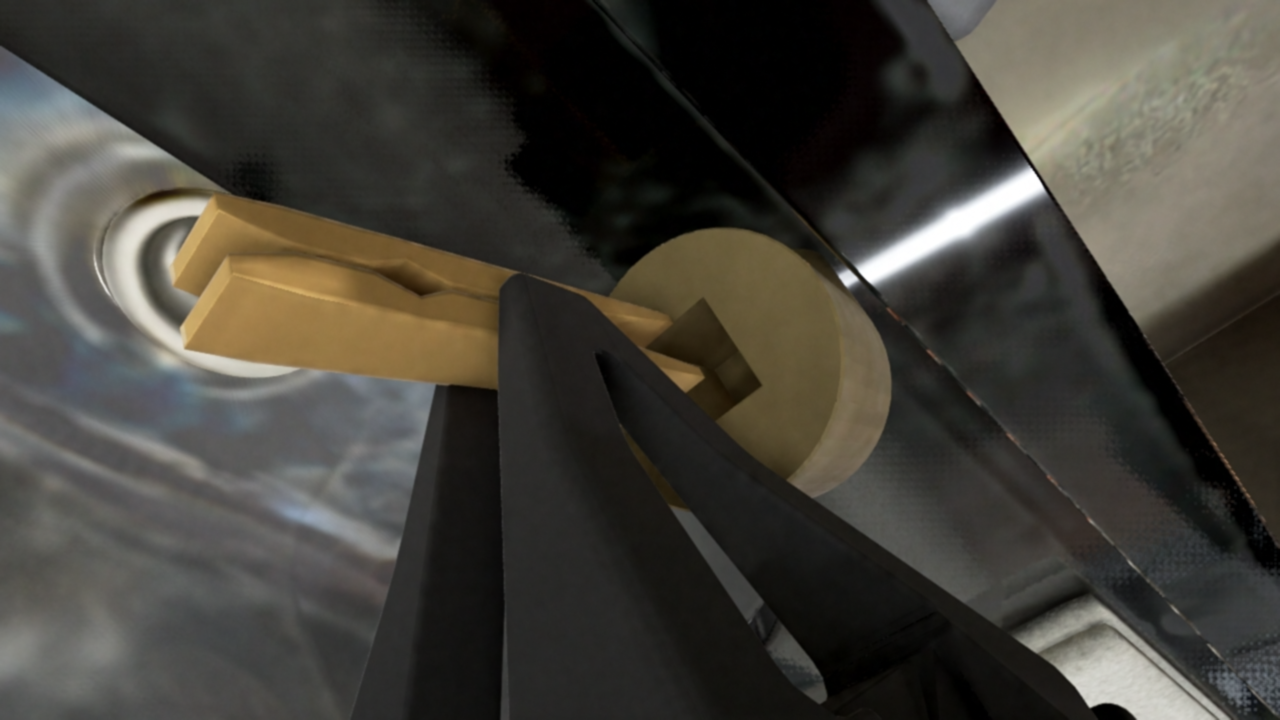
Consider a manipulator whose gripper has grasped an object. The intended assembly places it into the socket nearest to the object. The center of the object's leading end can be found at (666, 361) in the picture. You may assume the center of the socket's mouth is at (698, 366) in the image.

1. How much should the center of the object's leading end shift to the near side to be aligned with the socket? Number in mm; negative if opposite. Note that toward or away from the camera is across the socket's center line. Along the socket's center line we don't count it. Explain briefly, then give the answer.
Leading end at (666, 361), socket at (698, 366)
Gap along the axis ≈ 1.3 mm
Pushed straight in, it lands at (669, 362)
Its miss has a component of 29.0 px to the far side
Scale that way ≈ 4.59 px/mm
Offset = 29.0 / 4.59 = 6.3 mm
So: +6.3
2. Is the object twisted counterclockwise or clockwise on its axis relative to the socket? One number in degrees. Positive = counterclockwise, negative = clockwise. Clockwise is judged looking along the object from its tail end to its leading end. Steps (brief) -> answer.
Across its leading end, its midline runs from (646, 377) to (685, 345)
Matched to the socket, that would run from (647, 377) to (685, 344)
So it's rolled about 2° clockwise
So: -2
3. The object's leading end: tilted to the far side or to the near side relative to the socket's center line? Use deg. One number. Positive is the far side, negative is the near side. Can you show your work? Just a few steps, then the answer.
If it were straight, the object would be seen about 31° from end-on
It's seen about 33° from end-on
Its tail end leans 33 - 31 = 2° to the far side, so its leading end points to the near side
So: -2
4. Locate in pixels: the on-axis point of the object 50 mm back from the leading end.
(453, 319)
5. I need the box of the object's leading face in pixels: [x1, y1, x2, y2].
[630, 314, 704, 409]
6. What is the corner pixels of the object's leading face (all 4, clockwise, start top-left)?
(630, 346), (667, 314), (704, 377), (664, 409)
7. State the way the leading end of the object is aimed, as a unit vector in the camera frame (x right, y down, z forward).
[0.57, 0.11, 0.81]
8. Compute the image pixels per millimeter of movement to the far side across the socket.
4.7
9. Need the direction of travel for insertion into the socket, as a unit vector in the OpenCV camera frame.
[0.54, 0.14, 0.83]
